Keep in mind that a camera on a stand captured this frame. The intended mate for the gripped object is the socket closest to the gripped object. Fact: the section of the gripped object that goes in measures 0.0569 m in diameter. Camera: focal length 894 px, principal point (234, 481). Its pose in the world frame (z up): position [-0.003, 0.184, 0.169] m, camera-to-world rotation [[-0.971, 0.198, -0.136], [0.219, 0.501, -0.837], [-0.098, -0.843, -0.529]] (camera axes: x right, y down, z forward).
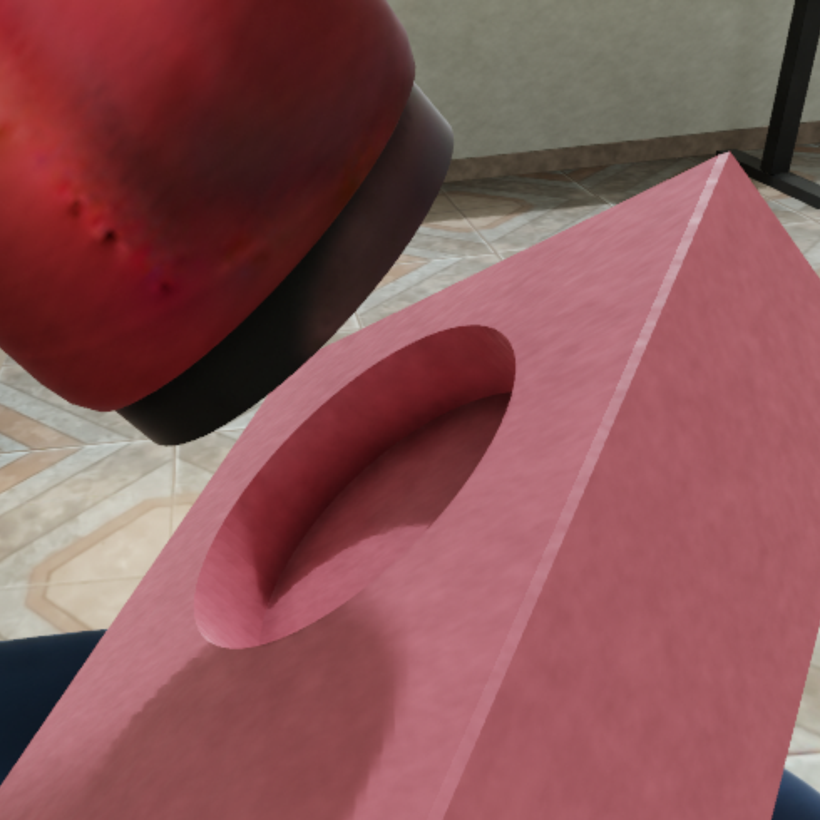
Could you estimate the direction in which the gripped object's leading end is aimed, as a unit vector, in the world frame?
[-0.63, 0.13, -0.77]
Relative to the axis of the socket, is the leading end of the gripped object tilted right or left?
right
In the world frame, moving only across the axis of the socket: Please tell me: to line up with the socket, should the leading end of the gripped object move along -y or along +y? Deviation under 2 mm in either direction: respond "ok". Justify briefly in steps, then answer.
Move right ≈ -12.9 mm, along [-0.80, -0.08, 0.59]
Move farther from the camera ≈ 5.0 mm, along [-0.07, -0.97, -0.23]
y: -12.9 × -0.08 + 5.0 × -0.97 = -3.8 mm
Final answer: -y
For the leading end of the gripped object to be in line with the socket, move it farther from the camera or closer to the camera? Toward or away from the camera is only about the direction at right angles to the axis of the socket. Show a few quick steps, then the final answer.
Leading end at (284, 280), socket at (338, 477)
Gap along the axis ≈ 25.8 mm
Pushed straight in, it lands at (417, 420)
Its miss has a component of 14.1 px closer to the camera
Scale that way ≈ 2.84 px/mm
Offset = 14.1 / 2.84 = 5.0 mm
Final answer: farther
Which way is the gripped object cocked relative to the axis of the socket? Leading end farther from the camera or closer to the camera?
farther
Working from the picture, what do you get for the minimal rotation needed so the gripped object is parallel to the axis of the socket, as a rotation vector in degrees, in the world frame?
[4, -2, -4]
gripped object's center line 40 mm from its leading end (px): (23, 25)
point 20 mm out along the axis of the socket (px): (238, 379)
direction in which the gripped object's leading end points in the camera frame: [0.71, 0.59, 0.38]
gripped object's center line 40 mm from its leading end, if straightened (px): (34, 20)
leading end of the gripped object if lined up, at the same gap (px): (207, 349)
